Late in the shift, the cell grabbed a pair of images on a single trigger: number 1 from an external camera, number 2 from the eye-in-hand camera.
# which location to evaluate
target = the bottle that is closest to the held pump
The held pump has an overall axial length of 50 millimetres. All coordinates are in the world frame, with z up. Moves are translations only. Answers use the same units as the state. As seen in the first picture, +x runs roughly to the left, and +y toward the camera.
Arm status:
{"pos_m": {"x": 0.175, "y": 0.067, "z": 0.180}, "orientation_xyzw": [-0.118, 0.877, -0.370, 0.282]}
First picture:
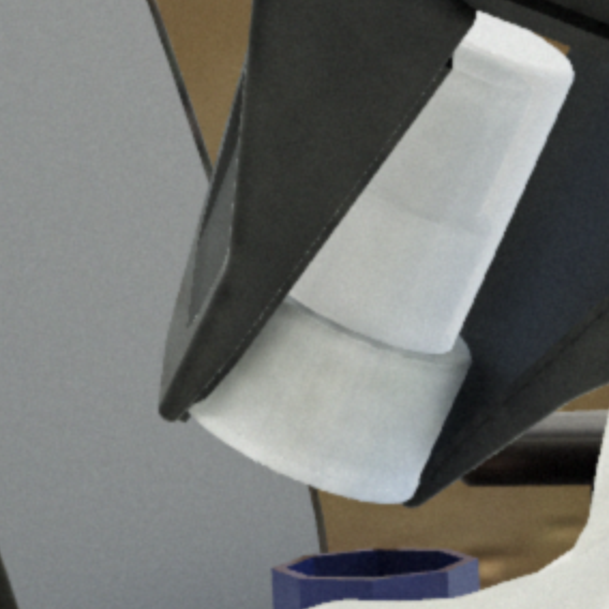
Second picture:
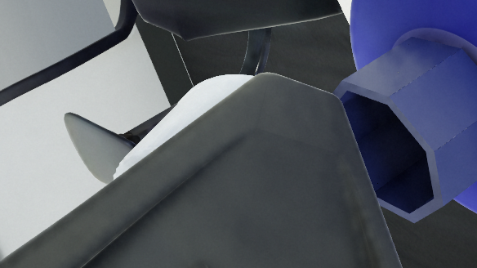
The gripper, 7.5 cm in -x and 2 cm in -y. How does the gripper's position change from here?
{"x": -0.075, "y": -0.020, "z": 0.000}
